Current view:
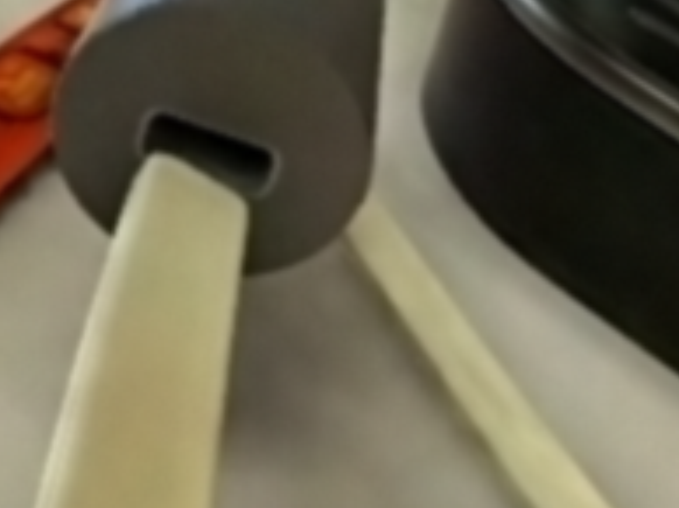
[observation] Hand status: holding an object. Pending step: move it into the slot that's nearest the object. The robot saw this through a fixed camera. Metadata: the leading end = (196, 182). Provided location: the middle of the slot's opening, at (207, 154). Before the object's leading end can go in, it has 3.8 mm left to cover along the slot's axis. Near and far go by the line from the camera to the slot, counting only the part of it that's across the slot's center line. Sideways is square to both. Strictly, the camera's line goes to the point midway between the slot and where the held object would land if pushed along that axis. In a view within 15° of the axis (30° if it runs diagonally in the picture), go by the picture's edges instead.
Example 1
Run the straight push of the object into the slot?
Not yet. Tilt the object's back end 5.4° further from the camera, pivoting on its leading end. Turn it 14.1° anticlockwise, as seen from its back end. Then push it straight in.
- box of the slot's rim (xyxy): [137, 108, 279, 198]
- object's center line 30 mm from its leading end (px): (133, 477)
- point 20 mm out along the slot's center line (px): (161, 332)
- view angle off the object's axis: 34.1°
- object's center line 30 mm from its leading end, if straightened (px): (119, 503)
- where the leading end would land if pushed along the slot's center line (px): (204, 153)
